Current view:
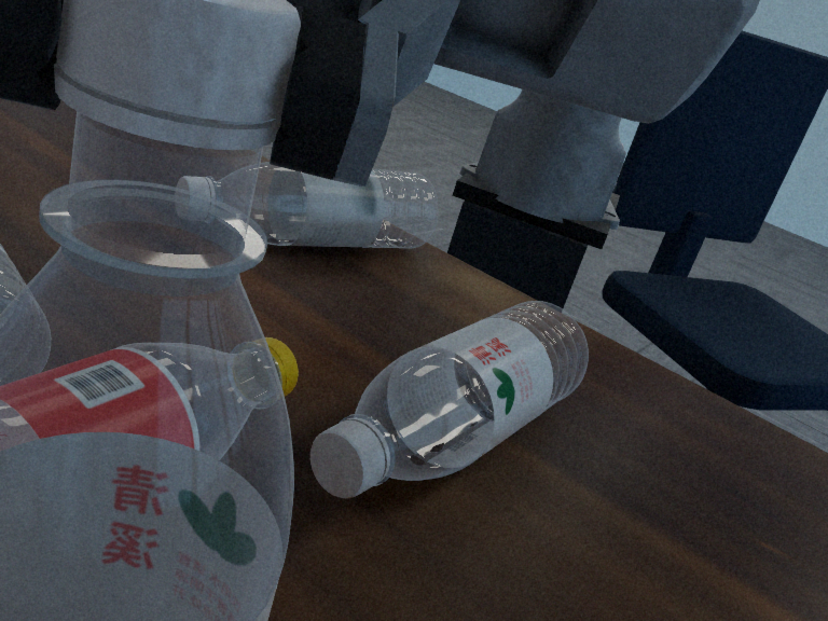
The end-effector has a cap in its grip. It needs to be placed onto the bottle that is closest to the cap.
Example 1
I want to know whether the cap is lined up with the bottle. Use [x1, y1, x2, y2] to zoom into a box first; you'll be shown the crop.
[0, 0, 440, 440]
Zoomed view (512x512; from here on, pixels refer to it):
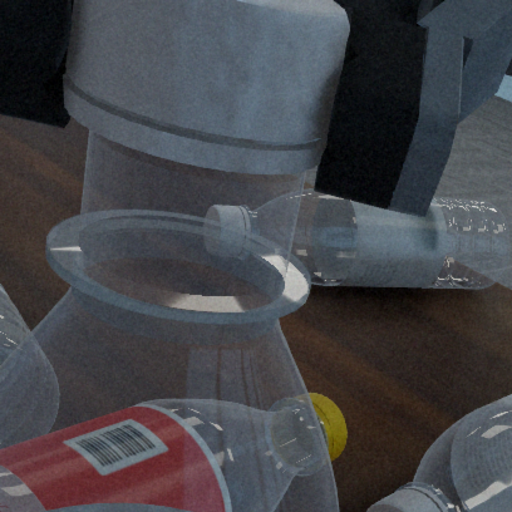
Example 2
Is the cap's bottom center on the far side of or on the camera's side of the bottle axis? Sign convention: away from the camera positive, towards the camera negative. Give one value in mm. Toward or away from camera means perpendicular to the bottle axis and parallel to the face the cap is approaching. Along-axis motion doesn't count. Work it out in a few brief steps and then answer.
Bottom at (199, 128), bottle at (186, 253)
Gap along the axis ≈ 16.5 mm
Pushed straight on, it lands at (180, 251)
Its miss has a component of 1.0 px away from the camera
Scale that way ≈ 2.83 px/mm
Offset = 1.0 / 2.83 = 0.4 mm
Answer: +0.4
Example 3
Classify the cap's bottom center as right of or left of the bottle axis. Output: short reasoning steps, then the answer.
Bottom at (199, 128), bottle at (186, 253)
Gap along the axis ≈ 16.5 mm
Pushed straight on, it lands at (180, 251)
Its miss has a component of 5.9 px left
Scale that way ≈ 8.05 px/mm
Offset = 5.9 / 8.05 = 0.7 mm
Answer: Left
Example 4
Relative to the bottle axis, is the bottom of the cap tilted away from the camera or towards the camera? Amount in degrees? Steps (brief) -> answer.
Bottom at (199, 128)
10 mm back along its center line: (212, 46)
If it were straight, that would be at (211, 46)
The difference has a component of 0.2 px towards the camera
At about 1.52 px/mm, that's 0.2 / 1.52 = 0.1 mm
Its tail end leans asin(0.1 / 10) = 1° that way, so its bottom points away from the camera
Answer: 1° away
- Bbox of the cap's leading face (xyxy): [62, 86, 323, 175]
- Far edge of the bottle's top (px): (192, 211)
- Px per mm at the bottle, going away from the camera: 2.8
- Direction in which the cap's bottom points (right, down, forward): [-0.28, 0.87, 0.42]
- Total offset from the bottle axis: 0.8 mm
